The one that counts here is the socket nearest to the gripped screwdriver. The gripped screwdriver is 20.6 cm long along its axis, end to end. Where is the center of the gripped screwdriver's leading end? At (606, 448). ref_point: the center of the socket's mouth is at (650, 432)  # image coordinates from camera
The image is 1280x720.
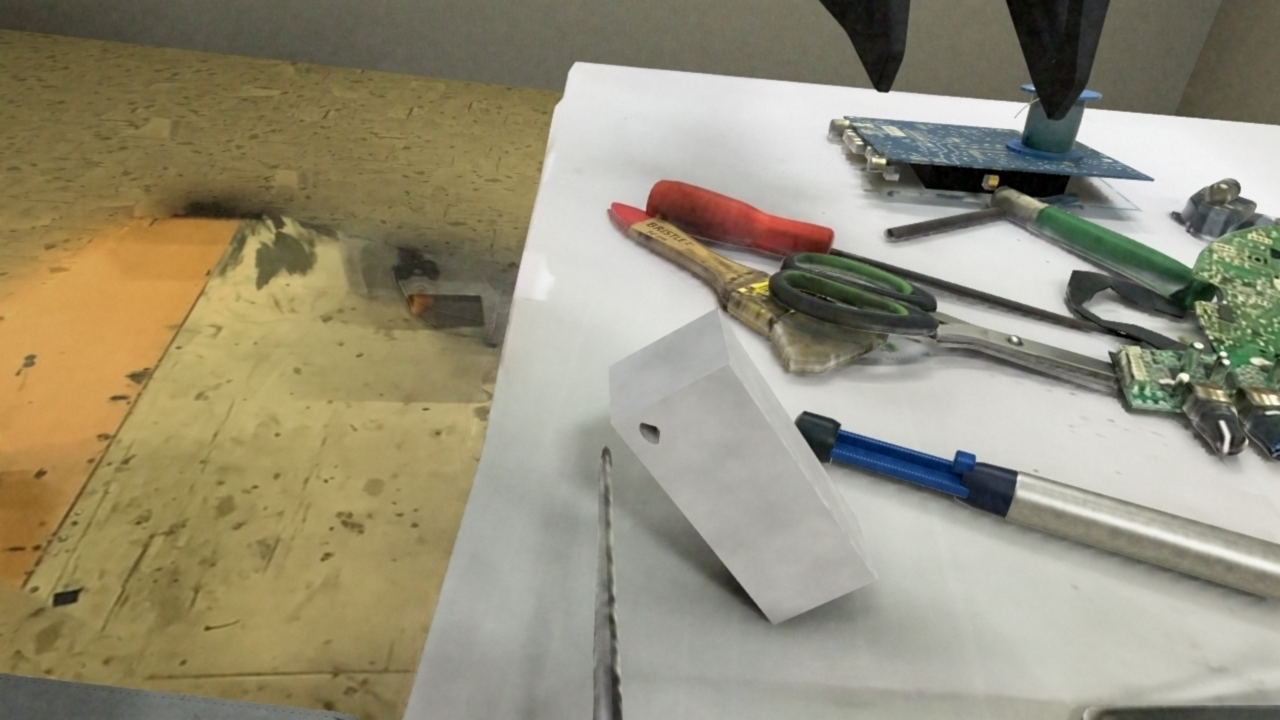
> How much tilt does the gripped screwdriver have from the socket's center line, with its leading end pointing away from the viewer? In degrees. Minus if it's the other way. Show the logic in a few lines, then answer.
If it were straight, the gripped screwdriver would be seen about 39° from end-on
It's seen about 36° from end-on
Its back end leans 39 - 36 = 3° toward the viewer, so its leading end points away from the viewer
=> 3

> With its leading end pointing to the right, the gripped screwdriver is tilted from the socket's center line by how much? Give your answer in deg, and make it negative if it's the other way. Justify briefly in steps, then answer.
Leading end at (606, 448)
50 mm back along its center line: (606, 606)
If it were straight, that would be at (612, 614)
The difference has a component of 4.8 px to the left
At about 5.3 px/mm, that's 4.8 / 5.3 = 0.9 mm
Its back end leans asin(0.9 / 50) = 1° that way, so its leading end points to the right
=> 1

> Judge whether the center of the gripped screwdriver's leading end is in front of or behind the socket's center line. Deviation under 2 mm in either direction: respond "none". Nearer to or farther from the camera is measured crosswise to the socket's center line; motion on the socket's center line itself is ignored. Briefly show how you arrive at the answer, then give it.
Leading end at (606, 448), socket at (650, 432)
Gap along the axis ≈ 10.2 mm
Pushed straight in, it lands at (605, 421)
Its miss has a component of 14.0 px toward the viewer
Scale that way ≈ 3.24 px/mm
Offset = 14.0 / 3.24 = 4.3 mm
=> in front
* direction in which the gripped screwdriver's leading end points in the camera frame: [-0.03, -0.51, 0.86]
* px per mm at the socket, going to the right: 4.1
